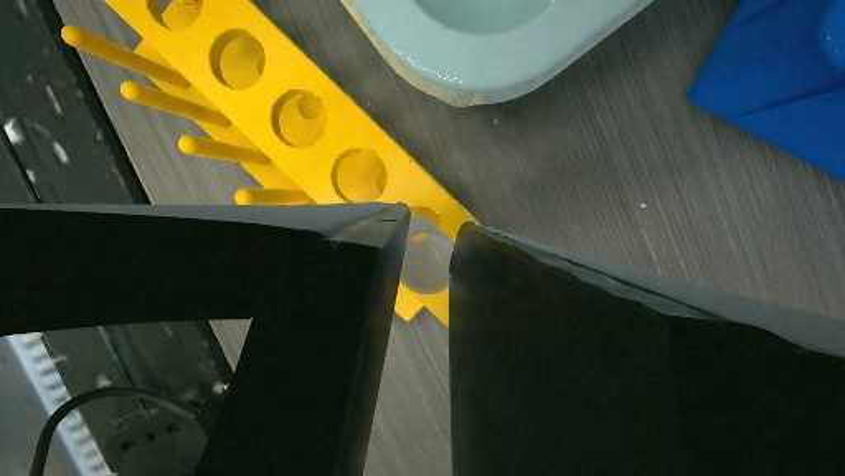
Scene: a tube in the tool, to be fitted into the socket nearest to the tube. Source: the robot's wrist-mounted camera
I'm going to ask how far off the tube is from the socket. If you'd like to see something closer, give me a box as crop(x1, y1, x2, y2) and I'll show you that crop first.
crop(340, 150, 510, 320)
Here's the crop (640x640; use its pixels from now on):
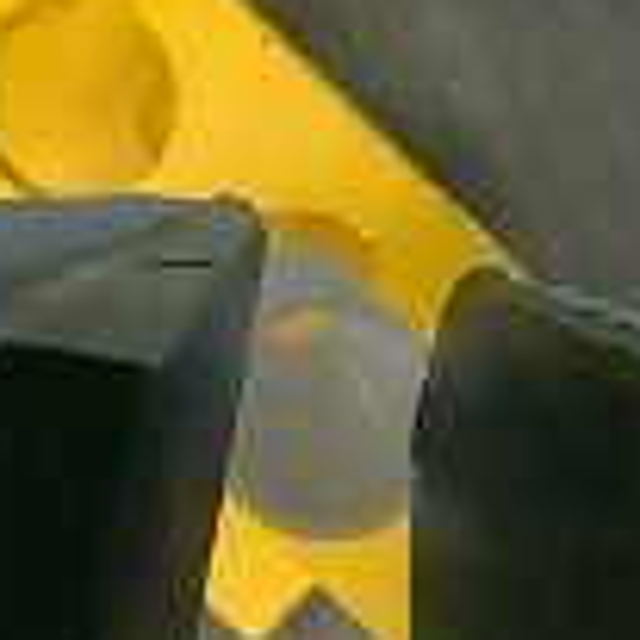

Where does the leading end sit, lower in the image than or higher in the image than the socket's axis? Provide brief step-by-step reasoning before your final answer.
Leading end at (291, 298), socket at (296, 314)
Gap along the axis ≈ 3.1 mm
Pushed straight in, it lands at (294, 295)
Its miss has a component of 18.7 px toward the top of the picture
Scale that way ≈ 9.61 px/mm
Offset = 18.7 / 9.61 = 1.9 mm
Answer: Higher

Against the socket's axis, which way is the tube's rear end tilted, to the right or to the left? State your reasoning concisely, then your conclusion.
Leading end at (291, 298)
50 mm back along its center line: (309, 357)
If it were straight, that would be at (237, 374)
The difference has a component of 72.1 px to the right
At about 15.18 px/mm, that's 72.1 / 15.18 = 4.7 mm
Its rear end leans asin(4.7 / 50) = 5° that way, so its leading end points to the left
Answer: Right
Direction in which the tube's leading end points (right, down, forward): [-0.04, -0.10, 0.99]
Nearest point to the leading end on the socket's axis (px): (294, 317)
